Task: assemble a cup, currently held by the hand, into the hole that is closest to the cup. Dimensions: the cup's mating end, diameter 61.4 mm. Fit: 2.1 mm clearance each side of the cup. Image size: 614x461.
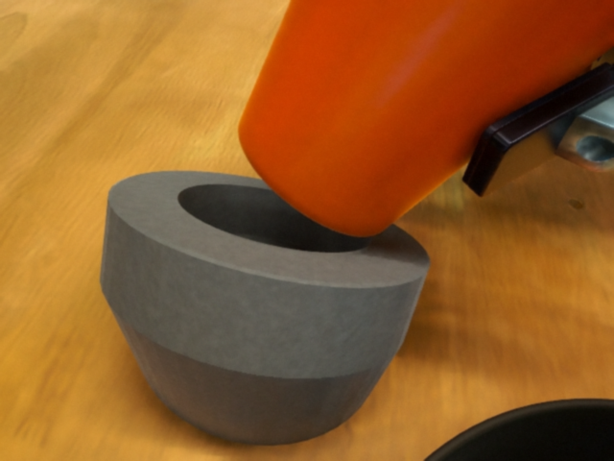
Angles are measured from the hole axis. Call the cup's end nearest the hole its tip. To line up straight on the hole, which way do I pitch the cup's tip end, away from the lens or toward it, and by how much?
Toward the lens, 14°
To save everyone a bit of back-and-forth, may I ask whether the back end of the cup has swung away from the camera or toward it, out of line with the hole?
Toward
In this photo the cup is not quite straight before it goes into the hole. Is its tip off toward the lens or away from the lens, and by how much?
Away from the lens, 14°
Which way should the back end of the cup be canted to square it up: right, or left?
It should be canted left.
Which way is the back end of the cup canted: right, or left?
It's canted right.
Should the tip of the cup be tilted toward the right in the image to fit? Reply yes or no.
yes
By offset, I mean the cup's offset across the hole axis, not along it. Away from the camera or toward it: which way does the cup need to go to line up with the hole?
away
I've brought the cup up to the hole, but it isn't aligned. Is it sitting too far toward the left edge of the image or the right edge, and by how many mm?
The right edge, 7.9 mm
